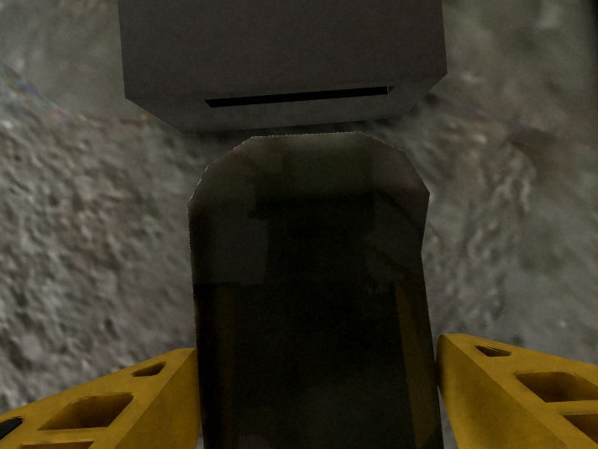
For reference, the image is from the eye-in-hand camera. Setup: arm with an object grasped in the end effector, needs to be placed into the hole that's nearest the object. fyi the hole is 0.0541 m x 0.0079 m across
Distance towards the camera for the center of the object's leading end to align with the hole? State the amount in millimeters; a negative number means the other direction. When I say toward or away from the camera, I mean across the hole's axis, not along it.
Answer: -19
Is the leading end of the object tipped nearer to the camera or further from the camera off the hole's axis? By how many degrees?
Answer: Nearer, 2°
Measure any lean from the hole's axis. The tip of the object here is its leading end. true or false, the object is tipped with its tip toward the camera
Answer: true
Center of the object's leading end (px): (302, 134)
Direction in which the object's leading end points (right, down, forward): [-0.08, -1.00, -0.02]
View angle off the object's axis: 80°
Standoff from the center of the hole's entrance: 15 mm
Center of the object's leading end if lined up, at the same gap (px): (303, 147)
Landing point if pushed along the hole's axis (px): (297, 72)
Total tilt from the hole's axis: 2°
